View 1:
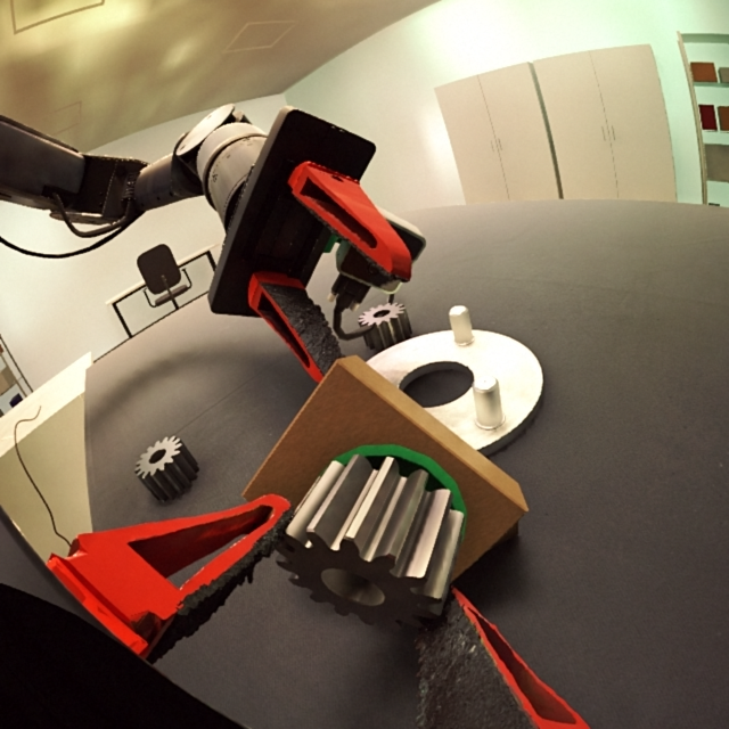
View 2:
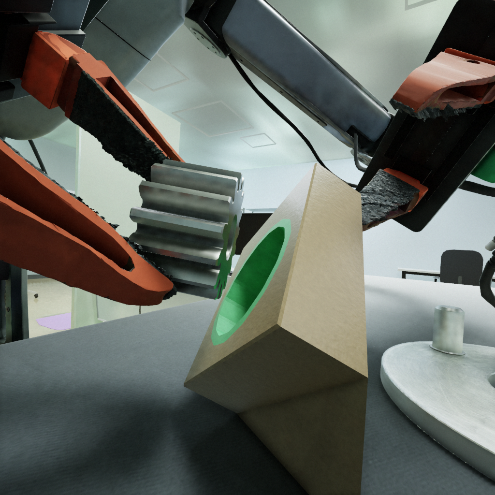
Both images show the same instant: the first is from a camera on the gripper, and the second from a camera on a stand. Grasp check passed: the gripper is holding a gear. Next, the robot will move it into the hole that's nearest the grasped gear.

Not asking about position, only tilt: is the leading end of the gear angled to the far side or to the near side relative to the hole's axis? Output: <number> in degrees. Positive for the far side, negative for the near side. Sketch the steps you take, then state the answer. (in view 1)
Leading end at (387, 512)
20 mm back along its center line: (360, 571)
If it were straight, that would be at (371, 550)
The difference has a component of 27.3 px to the far side
At about 3.33 px/mm, that's 27.3 / 3.33 = 8.2 mm
Its tail end leans asin(8.2 / 20) = 24° that way, so its leading end points to the near side
Final answer: -24
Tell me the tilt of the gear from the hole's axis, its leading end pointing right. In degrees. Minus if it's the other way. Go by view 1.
2
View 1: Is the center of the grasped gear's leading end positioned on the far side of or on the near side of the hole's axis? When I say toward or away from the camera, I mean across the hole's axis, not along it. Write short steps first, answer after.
View 1: leading end at (387, 512), hole at (385, 519)
View 2: leading end at (231, 237), hole at (248, 278)
Let g be the gap along the axis, d the offset away from view 1's camera, and s the offset to the right in view 1
s ≈ -0.1 mm
In view 1 it looks -2.1 mm out along the axis: 0.5 g + 0.87 d = -2.1
In view 2 it looks 11.8 mm out along the axis: 0.98 g + 0.11 d - 0.19 s = 11.8
Solving: g = 13.1 mm, d = -10.0 mm
Final answer: Near side
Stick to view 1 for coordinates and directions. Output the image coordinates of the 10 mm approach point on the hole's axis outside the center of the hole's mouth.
(378, 535)
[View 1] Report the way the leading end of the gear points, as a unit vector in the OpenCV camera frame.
[0.37, -0.45, 0.82]
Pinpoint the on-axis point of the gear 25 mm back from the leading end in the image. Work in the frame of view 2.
(160, 223)
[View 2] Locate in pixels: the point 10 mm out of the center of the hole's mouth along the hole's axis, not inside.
(225, 263)
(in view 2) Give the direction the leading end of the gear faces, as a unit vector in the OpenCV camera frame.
[0.98, 0.19, -0.06]
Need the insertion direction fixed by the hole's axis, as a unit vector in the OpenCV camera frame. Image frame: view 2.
[0.84, 0.52, 0.16]
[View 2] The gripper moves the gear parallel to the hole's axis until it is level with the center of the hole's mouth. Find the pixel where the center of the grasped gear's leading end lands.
(264, 257)
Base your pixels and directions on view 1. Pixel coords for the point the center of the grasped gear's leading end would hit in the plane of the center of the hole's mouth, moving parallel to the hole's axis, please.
(395, 493)
